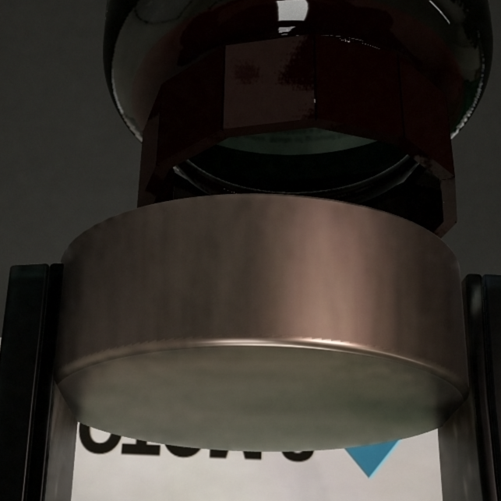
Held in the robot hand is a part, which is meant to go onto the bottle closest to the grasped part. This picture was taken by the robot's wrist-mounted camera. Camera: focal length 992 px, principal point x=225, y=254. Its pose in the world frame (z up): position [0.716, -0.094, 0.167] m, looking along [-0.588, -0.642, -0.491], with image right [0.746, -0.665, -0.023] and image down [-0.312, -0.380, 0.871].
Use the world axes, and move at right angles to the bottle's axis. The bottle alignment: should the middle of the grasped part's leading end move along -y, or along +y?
-y
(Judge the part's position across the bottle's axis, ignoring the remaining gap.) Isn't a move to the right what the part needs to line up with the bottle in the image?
Yes
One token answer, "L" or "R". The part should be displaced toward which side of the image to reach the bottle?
R
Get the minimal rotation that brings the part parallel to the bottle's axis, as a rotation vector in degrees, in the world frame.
[-5, 4, 0]
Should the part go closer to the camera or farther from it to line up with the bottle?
Farther
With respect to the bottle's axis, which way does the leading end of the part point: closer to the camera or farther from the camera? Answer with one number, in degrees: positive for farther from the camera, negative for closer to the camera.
-6
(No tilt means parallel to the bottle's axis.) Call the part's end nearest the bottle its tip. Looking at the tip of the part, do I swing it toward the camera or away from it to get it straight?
Away
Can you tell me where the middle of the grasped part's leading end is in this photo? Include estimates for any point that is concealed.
x=258, y=281
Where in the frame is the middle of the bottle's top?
x=297, y=216
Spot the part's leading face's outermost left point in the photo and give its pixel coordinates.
x=64, y=280
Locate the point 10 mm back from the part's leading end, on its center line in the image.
x=257, y=350
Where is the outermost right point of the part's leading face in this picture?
x=457, y=281
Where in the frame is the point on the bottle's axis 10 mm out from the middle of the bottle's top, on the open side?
x=298, y=274
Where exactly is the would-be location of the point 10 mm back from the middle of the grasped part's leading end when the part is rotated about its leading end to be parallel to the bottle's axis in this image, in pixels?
x=258, y=347
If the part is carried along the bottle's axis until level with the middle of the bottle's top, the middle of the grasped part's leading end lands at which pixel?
x=259, y=192
